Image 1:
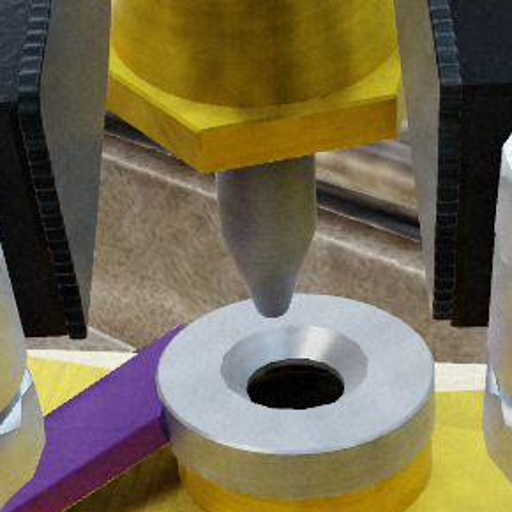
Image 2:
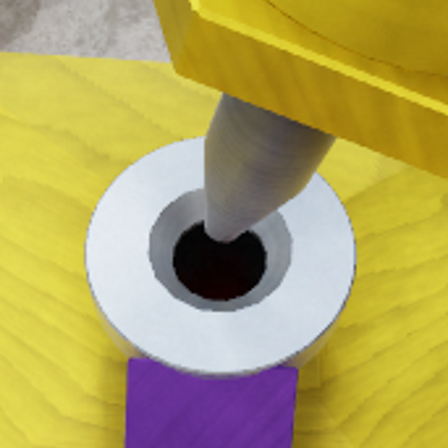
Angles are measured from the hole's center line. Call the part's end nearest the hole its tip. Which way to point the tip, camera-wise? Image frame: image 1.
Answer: Toward the camera.

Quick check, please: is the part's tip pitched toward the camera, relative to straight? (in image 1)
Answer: No

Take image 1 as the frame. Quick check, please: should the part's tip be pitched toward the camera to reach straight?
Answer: Yes

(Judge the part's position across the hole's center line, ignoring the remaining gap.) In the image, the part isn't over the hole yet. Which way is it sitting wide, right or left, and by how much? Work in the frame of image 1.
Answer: Left, 2 mm
